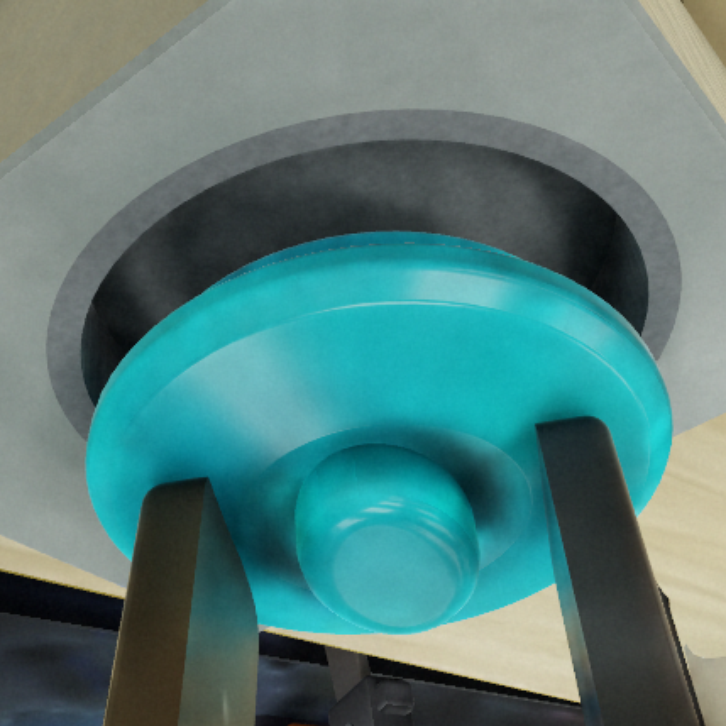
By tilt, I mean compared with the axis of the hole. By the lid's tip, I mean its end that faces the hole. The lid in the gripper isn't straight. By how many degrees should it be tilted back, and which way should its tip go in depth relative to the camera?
5°, tip toward the camera
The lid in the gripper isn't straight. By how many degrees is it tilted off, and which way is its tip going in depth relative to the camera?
5°, tip away from the camera
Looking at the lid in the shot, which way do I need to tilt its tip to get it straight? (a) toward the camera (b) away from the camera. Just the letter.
a
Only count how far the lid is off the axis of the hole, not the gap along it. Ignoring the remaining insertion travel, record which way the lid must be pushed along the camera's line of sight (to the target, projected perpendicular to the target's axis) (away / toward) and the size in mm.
Toward, 3.8 mm
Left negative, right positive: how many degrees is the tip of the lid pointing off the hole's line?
2°
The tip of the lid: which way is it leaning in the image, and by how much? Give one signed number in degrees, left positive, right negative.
-2°
